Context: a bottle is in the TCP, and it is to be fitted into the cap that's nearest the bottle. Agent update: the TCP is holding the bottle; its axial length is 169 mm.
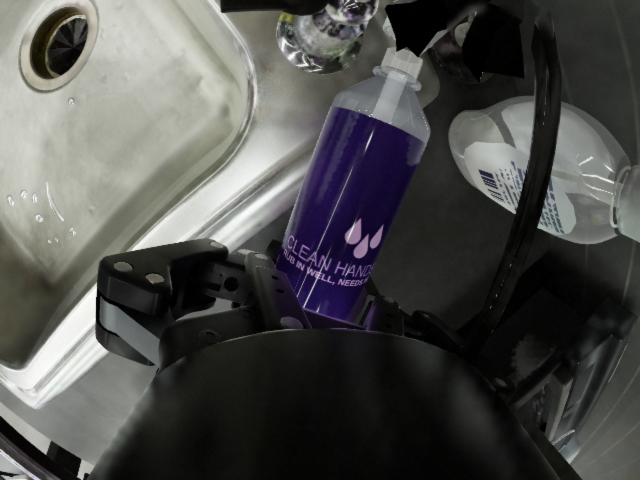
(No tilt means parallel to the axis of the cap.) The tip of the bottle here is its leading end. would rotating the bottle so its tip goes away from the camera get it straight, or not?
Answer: no

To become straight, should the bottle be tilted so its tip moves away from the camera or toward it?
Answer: It should be tilted so its tip moves toward the camera.

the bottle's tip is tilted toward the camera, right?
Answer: no

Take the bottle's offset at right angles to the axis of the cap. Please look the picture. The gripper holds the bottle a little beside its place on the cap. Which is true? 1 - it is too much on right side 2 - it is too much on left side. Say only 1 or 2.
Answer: 1

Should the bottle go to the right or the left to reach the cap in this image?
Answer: The left

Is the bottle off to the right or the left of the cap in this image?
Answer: The right
